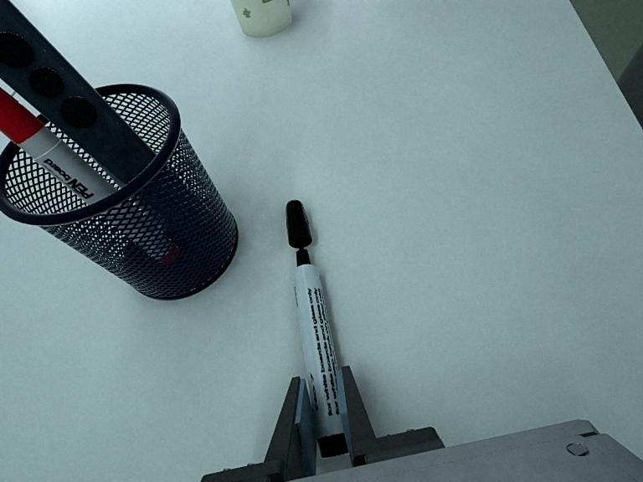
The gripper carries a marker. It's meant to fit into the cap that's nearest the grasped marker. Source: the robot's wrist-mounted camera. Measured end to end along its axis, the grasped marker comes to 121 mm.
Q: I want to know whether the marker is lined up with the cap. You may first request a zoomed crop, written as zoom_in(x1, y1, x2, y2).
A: zoom_in(250, 200, 350, 300)
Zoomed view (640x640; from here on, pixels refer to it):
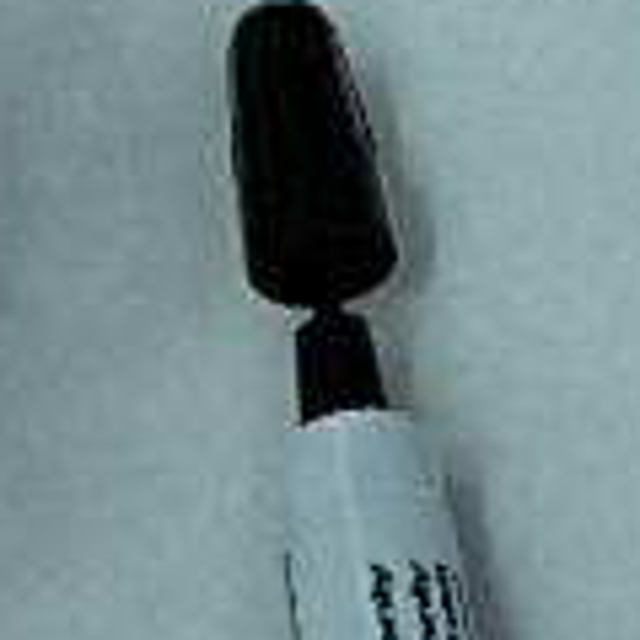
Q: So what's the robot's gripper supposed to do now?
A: It's lined up and straight, so push it straight in.
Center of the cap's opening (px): (324, 268)
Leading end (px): (323, 285)
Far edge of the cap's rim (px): (330, 302)
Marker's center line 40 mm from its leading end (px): (383, 634)
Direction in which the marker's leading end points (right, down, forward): [-0.17, -0.82, 0.55]
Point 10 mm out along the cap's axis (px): (339, 351)
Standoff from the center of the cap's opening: 0.9 mm
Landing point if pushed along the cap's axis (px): (322, 277)
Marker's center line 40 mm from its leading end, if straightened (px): (387, 638)
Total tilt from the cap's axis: 2°
